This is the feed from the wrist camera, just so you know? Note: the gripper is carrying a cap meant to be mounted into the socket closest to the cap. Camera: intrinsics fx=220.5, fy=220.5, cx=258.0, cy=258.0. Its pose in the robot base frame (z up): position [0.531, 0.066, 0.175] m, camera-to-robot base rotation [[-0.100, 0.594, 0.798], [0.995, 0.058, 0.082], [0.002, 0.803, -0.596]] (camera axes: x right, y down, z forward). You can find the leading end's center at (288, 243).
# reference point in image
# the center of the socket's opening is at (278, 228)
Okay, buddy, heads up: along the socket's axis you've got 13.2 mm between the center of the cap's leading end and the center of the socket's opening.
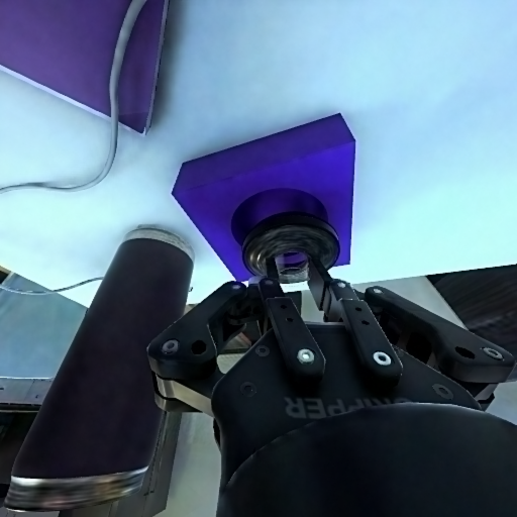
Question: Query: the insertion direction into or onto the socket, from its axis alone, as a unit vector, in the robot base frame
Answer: [0.00, 0.00, -1.00]

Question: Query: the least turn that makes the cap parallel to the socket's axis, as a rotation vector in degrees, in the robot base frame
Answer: [0, 1, 0]

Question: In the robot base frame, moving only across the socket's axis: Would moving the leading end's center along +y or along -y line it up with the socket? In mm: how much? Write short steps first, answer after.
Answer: Move right ≈ -6.9 mm, along [-0.25, 0.97, 0.00]
Move to the far side ≈ -5.5 mm, along [0.97, 0.25, 0.00]
y: -6.9 × 0.97 + -5.5 × 0.25 = -8.1 mm
Answer: -y, 8.1 mm

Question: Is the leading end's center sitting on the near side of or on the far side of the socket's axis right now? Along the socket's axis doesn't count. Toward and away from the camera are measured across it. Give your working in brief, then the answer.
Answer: Leading end at (288, 243), socket at (278, 228)
Gap along the axis ≈ 13.2 mm
Pushed straight in, it lands at (287, 232)
Its miss has a component of 4.4 px to the far side
Scale that way ≈ 0.8 px/mm
Offset = 4.4 / 0.8 = 5.5 mm
Answer: Far side

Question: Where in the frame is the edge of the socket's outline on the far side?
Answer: (282, 257)

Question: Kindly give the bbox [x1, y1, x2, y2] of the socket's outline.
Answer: [231, 188, 328, 257]

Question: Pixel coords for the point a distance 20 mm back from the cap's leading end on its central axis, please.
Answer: (290, 263)

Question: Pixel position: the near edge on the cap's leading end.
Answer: (286, 211)

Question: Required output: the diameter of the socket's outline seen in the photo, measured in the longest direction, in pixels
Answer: 98 px

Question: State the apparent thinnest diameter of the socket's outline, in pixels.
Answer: 69 px

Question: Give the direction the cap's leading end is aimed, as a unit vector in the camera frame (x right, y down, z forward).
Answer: [0.00, -0.79, 0.62]

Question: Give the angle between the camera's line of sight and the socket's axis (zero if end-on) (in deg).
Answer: 46°

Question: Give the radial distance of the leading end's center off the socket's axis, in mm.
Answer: 8.8 mm
